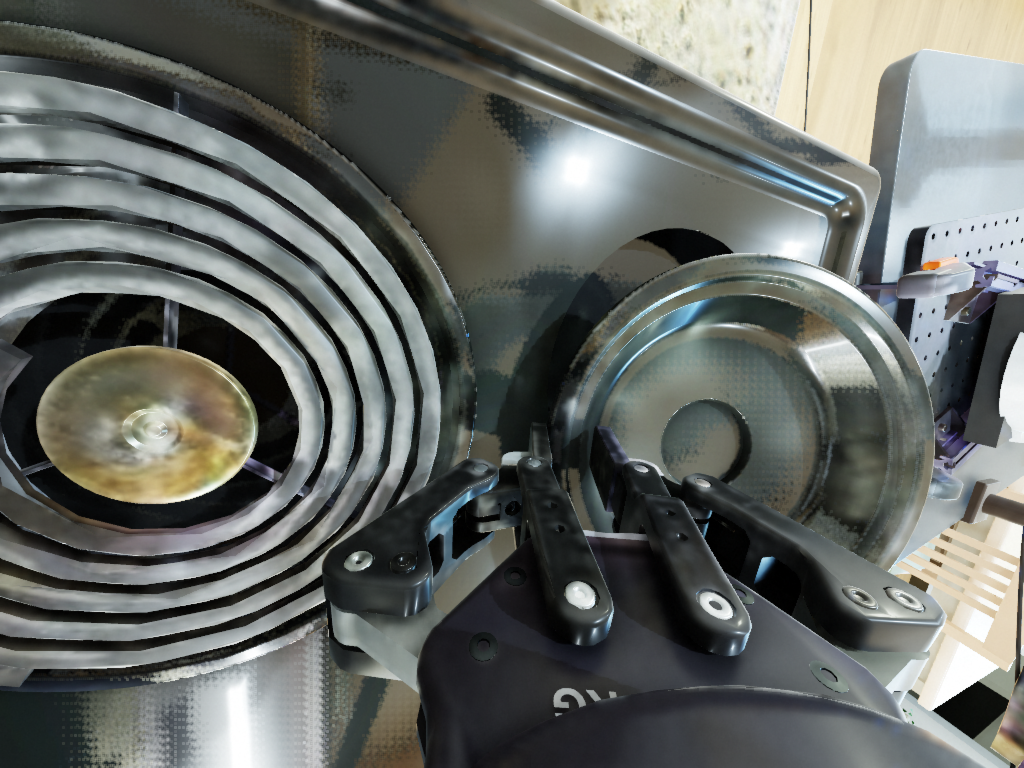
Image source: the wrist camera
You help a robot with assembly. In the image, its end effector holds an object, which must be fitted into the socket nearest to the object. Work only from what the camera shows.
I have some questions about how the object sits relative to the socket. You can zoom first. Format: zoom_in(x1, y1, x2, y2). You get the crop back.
zoom_in(350, 130, 930, 710)
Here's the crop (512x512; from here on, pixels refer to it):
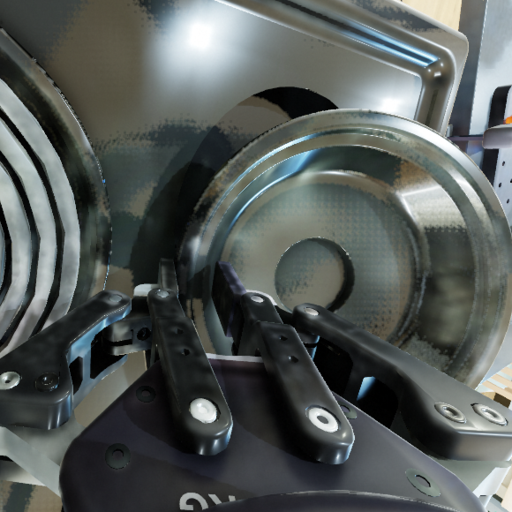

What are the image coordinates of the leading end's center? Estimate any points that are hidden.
(309, 276)

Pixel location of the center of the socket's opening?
(280, 217)

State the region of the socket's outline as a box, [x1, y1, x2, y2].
[173, 87, 364, 327]

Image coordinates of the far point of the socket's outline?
(352, 244)

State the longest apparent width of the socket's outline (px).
248

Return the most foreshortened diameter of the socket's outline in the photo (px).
182

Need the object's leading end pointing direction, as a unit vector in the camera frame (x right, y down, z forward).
[-0.03, -0.10, 0.99]

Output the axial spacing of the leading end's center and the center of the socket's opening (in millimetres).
30.4

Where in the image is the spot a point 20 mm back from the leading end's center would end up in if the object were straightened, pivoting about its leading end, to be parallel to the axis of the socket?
(339, 289)

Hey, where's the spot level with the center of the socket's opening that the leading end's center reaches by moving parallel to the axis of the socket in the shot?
(273, 261)

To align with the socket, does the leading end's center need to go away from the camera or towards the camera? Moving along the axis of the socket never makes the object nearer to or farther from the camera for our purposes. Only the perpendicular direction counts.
Towards

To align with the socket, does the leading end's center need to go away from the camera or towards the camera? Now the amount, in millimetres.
8.9 mm towards

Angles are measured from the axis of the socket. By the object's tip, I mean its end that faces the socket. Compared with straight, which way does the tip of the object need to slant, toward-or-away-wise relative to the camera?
Toward the camera

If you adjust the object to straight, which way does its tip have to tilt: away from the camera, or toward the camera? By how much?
Toward the camera, 22 degrees

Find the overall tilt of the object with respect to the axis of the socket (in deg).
22
